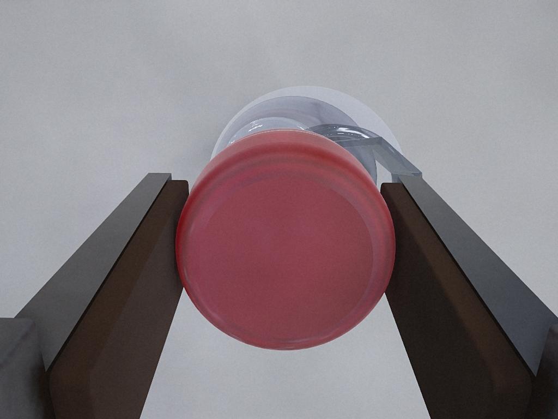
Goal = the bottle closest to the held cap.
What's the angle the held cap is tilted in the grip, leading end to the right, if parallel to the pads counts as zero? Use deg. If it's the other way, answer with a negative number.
0
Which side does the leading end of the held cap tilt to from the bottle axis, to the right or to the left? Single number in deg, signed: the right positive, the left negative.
5
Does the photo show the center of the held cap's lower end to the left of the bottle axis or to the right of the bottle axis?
Left
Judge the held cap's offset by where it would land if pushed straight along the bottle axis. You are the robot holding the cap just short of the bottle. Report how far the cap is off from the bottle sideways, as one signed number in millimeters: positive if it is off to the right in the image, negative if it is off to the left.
-15 mm
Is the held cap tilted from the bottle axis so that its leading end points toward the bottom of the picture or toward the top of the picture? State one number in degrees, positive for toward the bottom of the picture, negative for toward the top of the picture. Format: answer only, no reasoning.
-11
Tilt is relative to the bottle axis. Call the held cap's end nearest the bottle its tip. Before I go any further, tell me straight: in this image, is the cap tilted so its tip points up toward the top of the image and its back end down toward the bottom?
Yes
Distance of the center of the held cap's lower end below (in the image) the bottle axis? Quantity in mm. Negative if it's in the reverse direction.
1
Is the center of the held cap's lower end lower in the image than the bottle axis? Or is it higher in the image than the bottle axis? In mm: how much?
1 mm lower
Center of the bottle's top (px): (359, 206)
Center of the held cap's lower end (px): (283, 219)
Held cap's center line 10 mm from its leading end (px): (284, 240)
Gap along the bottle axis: 6 mm
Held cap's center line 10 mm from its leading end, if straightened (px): (290, 227)
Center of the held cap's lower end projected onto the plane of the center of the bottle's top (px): (280, 215)
